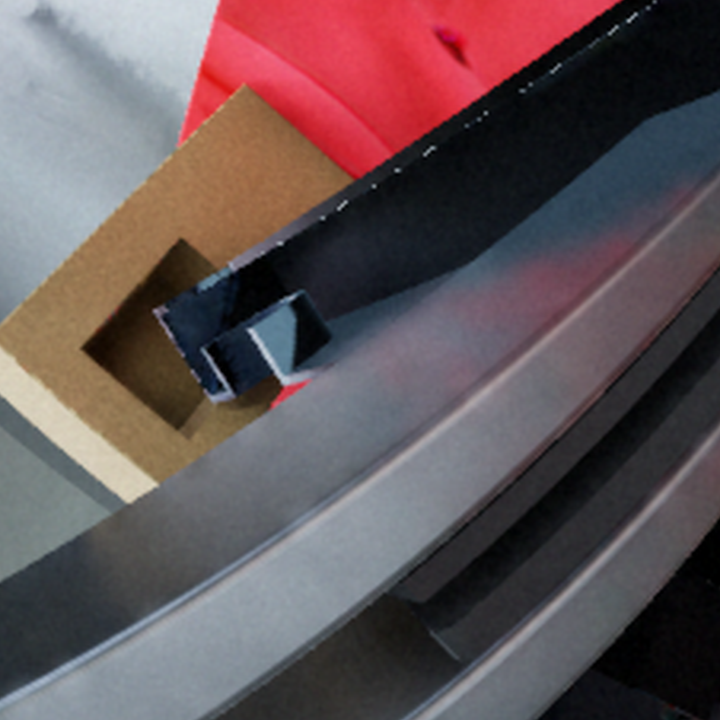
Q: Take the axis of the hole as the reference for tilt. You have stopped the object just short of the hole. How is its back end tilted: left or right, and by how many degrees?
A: Right, 2°

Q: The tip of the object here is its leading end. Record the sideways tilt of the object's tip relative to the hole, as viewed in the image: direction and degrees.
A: Left, 2°

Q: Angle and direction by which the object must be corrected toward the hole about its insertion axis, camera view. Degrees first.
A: 17° counterclockwise

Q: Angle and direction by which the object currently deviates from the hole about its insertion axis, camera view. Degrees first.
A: 17° clockwise

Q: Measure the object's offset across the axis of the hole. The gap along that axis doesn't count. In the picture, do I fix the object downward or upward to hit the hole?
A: Fix it downward in the picture.

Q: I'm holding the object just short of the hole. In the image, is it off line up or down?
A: up

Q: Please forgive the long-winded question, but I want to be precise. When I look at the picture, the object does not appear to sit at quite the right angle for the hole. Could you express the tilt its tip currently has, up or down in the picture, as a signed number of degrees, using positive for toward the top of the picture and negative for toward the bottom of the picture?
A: +7°

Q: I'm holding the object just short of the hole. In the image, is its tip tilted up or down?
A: Up

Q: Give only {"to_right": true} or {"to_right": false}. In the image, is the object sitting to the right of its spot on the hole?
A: {"to_right": true}
